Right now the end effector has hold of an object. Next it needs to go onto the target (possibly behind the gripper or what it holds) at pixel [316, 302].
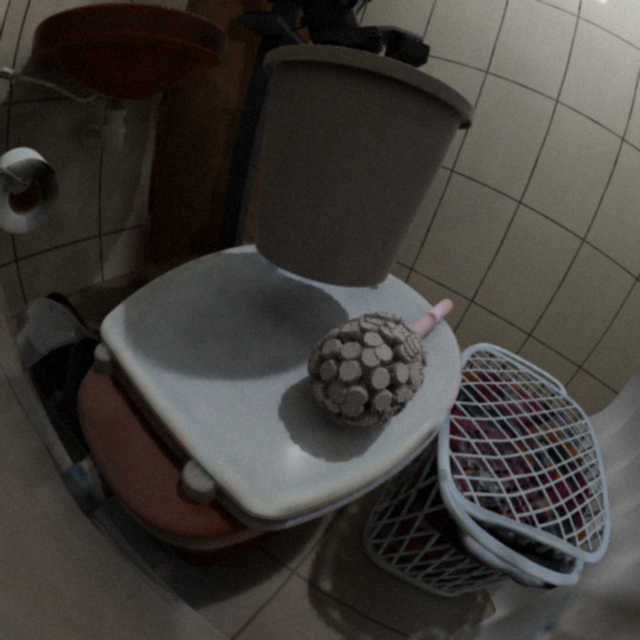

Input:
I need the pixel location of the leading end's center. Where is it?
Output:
x=322, y=253
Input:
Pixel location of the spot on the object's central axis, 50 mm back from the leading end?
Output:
x=335, y=205
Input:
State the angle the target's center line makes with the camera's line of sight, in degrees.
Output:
61°
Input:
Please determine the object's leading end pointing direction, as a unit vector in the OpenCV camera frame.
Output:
[-0.24, 0.81, 0.53]
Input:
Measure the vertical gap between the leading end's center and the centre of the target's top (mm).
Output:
66.6 mm
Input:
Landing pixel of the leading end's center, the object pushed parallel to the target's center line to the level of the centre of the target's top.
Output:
x=306, y=308
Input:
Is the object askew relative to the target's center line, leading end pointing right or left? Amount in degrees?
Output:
right, 1°
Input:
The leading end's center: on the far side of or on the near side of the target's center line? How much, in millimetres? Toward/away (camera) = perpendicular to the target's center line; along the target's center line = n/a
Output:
Can't tell exactly from this view: somewhere between 25.0 mm to the near side and 14.0 mm to the near side. A closer look or another angle would help.
